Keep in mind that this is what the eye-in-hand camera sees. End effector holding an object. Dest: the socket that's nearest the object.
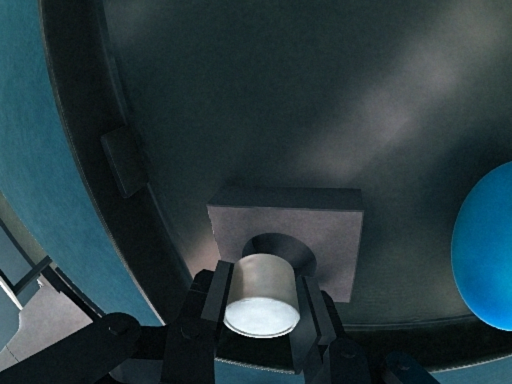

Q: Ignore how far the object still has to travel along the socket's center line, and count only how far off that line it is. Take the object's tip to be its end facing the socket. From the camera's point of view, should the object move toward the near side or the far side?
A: Toward the near side.
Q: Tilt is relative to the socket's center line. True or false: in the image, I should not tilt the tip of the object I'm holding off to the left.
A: True
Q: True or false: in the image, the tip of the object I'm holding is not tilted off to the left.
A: False
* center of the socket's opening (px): [278, 263]
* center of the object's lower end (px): [263, 275]
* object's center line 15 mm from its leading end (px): [261, 302]
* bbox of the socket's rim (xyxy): [241, 232, 317, 288]
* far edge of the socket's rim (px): [270, 285]
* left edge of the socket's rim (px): [242, 251]
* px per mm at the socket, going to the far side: 1.6
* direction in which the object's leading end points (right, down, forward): [0.06, -0.49, 0.87]
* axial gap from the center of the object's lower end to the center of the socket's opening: 6 mm
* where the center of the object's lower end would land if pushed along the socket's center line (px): [266, 266]
